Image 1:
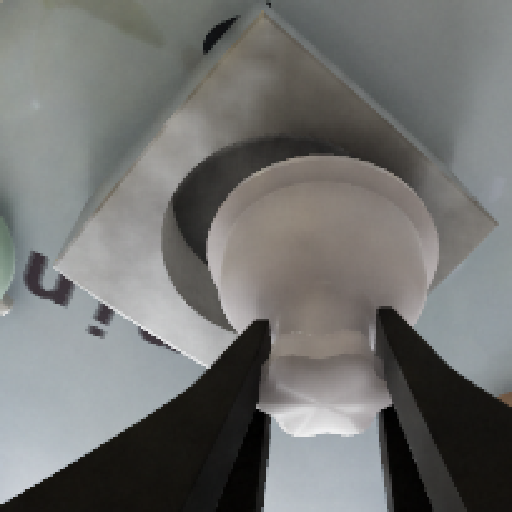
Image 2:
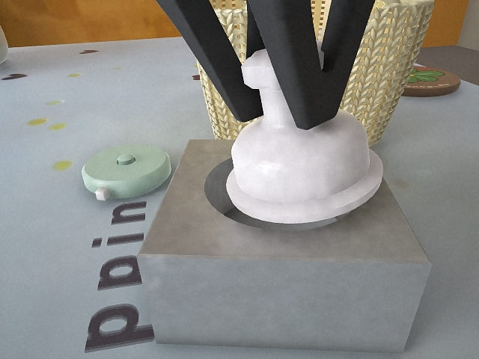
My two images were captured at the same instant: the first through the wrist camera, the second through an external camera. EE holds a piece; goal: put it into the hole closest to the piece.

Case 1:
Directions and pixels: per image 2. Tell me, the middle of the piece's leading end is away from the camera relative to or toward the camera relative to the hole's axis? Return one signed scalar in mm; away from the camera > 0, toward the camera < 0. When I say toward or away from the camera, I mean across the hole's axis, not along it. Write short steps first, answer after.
Image 2: leading end at x=301, y=177, hole at x=280, y=182
Image 1: leading end at x=322, y=253, hole at x=280, y=247
Let g be the gap along the axis, d the offset away from image 2's camera, and s the offset to the right in image 2
s ≈ 7.5 mm
In image 2 it looks 1.9 mm out along the axis: 0.86 g + 0.52 d - 0.02 s = 1.9
In image 1 it looks 3.0 mm out along the axis: 0.5 g - 0.69 d - 0.52 s = 3.0
Solving: g = 5.9 mm, d = -5.8 mm
Final answer: -5.8
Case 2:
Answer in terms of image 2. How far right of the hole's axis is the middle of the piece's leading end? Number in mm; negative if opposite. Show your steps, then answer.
Leading end at x=301, y=177, hole at x=280, y=182
Gap along the axis ≈ 5.8 mm
Pushed straight in, it lands at x=300, y=191
Its miss has a component of 20.7 px right
Scale that way ≈ 2.76 px/mm
Offset = 20.7 / 2.76 = 7.5 mm
Final answer: 7.5
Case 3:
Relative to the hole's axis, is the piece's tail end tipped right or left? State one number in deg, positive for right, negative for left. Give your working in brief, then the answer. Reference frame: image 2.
Leading end at x=301, y=177
20 mm back along its center line: x=294, y=124
If it were straight, that would be at x=305, y=124
The difference has a component of 11.5 px left
At about 3.14 px/mm, that's 11.5 / 3.14 = 3.7 mm
Its tail end leans asin(3.7 / 20) = 11° that way, so its leading end points right
Final answer: -11
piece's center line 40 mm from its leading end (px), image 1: x=323, y=389
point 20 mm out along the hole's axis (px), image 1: x=287, y=294
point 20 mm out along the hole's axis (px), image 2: x=282, y=133
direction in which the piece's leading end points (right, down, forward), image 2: [0.21, 0.86, 0.47]
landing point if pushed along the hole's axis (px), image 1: x=319, y=241
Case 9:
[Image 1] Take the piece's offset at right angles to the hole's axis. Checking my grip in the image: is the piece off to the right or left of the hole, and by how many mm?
Right, 9.4 mm
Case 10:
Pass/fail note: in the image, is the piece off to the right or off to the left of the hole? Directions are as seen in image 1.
Off to the right
